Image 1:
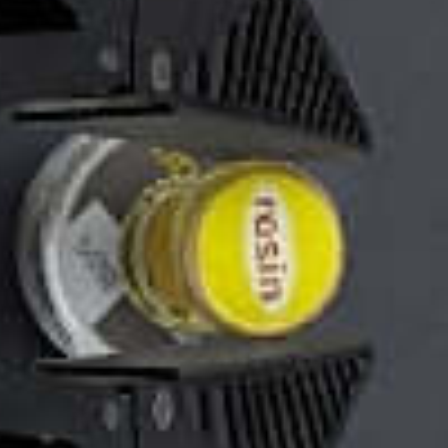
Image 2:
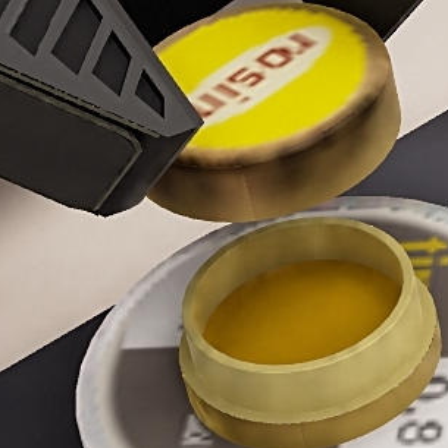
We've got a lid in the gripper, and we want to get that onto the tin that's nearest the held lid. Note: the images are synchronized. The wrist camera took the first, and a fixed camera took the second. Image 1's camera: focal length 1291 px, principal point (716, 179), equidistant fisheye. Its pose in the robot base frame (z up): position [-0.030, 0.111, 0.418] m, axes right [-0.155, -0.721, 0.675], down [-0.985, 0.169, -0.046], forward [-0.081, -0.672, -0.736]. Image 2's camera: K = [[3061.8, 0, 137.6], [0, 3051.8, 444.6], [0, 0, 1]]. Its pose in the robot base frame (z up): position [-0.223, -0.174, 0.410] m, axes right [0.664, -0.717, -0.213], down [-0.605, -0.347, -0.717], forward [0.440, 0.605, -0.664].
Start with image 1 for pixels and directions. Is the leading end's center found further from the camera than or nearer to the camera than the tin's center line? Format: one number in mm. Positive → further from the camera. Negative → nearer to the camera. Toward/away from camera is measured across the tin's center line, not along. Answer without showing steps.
0
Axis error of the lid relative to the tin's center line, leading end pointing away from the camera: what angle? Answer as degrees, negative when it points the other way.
+2
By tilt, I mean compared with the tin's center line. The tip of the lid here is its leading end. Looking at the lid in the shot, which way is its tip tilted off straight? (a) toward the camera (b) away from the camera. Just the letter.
b
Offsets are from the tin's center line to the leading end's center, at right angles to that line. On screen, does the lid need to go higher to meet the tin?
No
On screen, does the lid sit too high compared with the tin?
Yes
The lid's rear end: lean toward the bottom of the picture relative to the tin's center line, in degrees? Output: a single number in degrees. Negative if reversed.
-1
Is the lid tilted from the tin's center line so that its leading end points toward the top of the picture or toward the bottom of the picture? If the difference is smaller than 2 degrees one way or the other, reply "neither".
neither
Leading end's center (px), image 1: (251, 249)
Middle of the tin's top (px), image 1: (209, 253)
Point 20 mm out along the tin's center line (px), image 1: (248, 253)
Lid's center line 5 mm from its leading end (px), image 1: (262, 249)
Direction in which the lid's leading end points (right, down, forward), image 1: [-0.65, 0.06, 0.75]
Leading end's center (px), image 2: (264, 136)
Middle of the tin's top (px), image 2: (296, 291)
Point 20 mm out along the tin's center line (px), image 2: (264, 154)
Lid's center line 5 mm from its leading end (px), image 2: (255, 99)
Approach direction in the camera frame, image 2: [0.21, 0.72, 0.66]
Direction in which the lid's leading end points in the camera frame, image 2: [0.22, 0.74, 0.64]
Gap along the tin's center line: 22 mm
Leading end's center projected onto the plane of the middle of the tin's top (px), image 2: (300, 288)
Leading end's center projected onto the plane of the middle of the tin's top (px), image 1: (208, 249)
